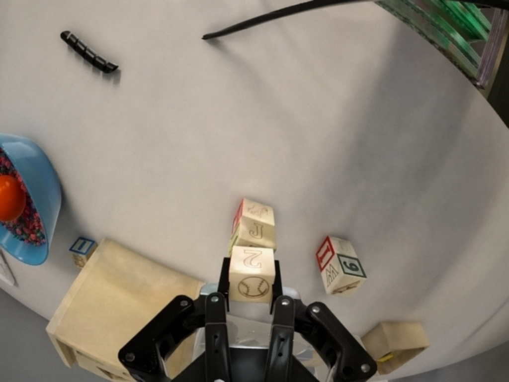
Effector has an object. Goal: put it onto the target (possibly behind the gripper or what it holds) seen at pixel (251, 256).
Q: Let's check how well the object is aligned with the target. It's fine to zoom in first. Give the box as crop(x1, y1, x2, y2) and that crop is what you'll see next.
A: crop(210, 210, 320, 320)
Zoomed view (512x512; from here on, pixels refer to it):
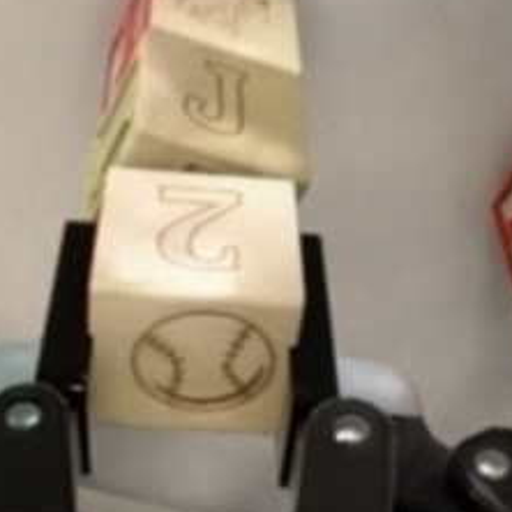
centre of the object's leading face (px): (194, 242)
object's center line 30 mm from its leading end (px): (189, 367)
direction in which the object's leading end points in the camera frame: [0.01, -0.37, 0.93]
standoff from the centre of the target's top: 4 mm
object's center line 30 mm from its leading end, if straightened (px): (192, 382)
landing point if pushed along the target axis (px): (194, 226)
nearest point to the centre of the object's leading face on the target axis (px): (192, 232)

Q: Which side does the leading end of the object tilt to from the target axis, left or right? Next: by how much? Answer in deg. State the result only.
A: right, 1°

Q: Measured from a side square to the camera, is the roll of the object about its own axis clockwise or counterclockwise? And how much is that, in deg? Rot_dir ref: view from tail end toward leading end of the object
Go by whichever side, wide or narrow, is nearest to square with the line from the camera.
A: clockwise, 3°

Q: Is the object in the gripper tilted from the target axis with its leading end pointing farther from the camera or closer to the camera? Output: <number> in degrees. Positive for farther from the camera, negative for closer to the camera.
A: 6

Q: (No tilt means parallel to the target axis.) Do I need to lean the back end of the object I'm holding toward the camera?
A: No.

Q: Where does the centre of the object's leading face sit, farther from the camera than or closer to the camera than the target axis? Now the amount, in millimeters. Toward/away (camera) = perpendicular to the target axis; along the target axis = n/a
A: farther, 2 mm

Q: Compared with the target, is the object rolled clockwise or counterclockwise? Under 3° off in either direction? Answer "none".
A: counterclockwise

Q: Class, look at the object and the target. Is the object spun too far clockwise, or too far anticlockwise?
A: anticlockwise

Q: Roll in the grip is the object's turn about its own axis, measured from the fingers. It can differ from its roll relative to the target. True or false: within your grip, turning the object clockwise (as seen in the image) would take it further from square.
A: True

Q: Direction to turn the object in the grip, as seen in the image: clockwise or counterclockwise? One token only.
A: counterclockwise
